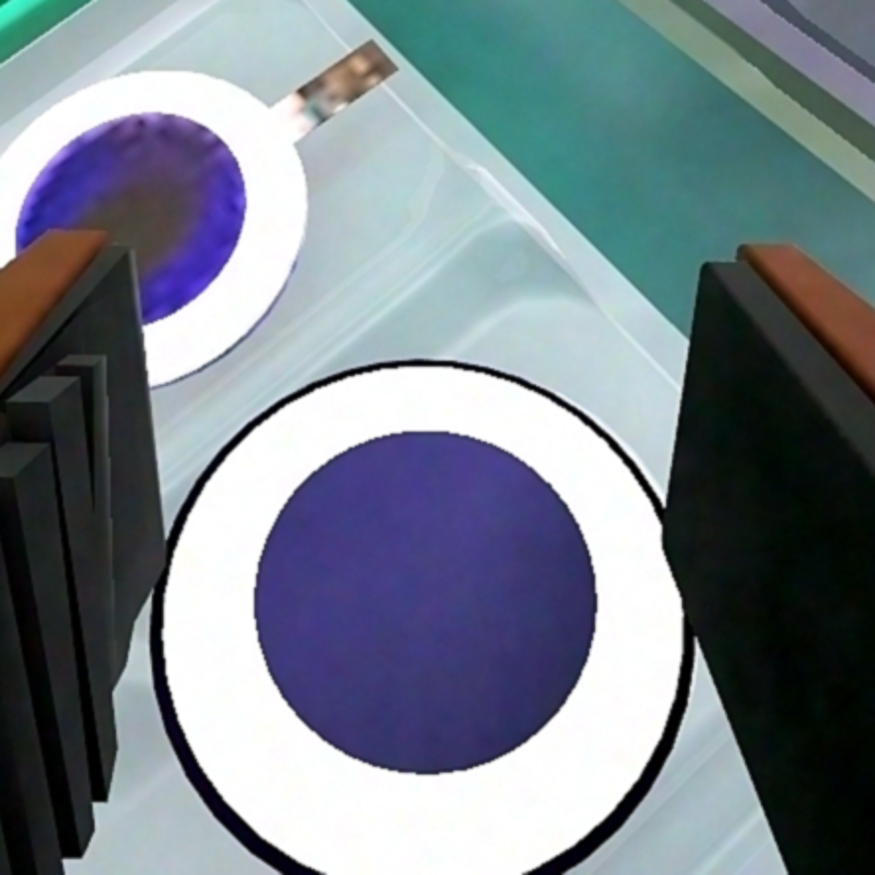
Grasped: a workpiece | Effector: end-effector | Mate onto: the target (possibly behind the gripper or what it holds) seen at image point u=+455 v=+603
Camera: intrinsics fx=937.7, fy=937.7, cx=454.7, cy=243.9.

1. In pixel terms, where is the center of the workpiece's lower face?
(426, 594)
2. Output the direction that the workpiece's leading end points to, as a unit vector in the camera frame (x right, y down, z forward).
[-0.06, 0.65, 0.76]
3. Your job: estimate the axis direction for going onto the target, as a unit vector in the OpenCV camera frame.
[0.12, 0.39, 0.91]
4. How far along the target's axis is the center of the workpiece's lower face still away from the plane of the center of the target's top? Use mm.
Can't tell exactly when looking along the axis: roughly 11 to 22 mm. A look from the side would settle it.
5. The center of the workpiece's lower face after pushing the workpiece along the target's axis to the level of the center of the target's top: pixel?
(451, 601)
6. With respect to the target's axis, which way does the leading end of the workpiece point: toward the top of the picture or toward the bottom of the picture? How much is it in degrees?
17 deg down
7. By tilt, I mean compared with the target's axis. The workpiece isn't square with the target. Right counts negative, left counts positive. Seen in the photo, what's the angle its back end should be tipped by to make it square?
10°
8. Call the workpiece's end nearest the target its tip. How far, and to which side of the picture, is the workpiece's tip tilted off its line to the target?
10° to the left
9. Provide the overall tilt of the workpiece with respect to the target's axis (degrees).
20
